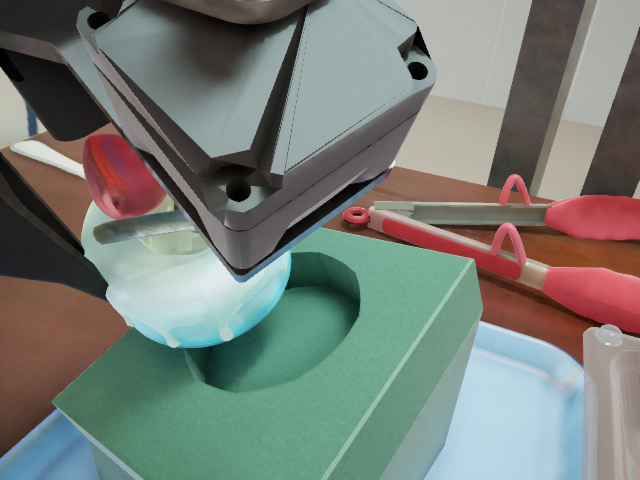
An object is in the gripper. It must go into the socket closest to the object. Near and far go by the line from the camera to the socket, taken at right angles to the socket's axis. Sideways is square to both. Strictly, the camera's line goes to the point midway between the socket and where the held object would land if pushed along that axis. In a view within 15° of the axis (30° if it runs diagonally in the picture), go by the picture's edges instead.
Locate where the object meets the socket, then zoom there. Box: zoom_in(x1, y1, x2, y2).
zoom_in(20, 80, 410, 470)
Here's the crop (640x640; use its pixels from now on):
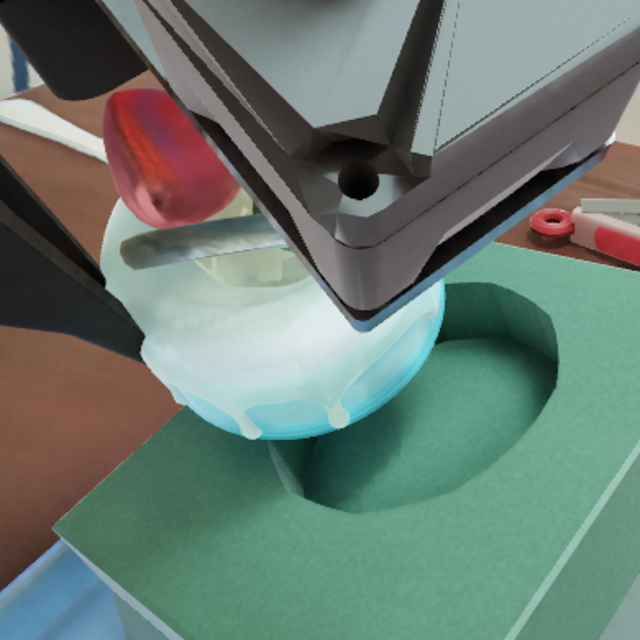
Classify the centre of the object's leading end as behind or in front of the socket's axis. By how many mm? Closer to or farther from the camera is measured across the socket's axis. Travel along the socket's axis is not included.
23 mm behind
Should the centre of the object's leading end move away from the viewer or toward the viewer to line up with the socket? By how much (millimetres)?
23 mm toward
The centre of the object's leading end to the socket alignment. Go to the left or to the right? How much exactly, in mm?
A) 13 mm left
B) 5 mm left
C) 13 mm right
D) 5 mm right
C
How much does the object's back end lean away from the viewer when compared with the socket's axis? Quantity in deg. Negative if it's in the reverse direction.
-23
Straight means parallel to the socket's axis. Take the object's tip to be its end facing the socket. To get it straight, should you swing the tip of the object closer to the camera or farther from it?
closer
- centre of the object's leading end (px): [302, 305]
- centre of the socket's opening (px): [411, 382]
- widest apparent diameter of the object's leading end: 294 px
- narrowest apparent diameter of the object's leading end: 235 px
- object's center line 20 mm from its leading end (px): [278, 256]
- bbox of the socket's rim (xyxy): [267, 282, 558, 512]
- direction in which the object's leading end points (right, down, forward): [0.08, 0.56, 0.83]
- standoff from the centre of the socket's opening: 17 mm
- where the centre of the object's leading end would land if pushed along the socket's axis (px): [332, 357]
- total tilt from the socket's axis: 23°
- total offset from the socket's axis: 26 mm
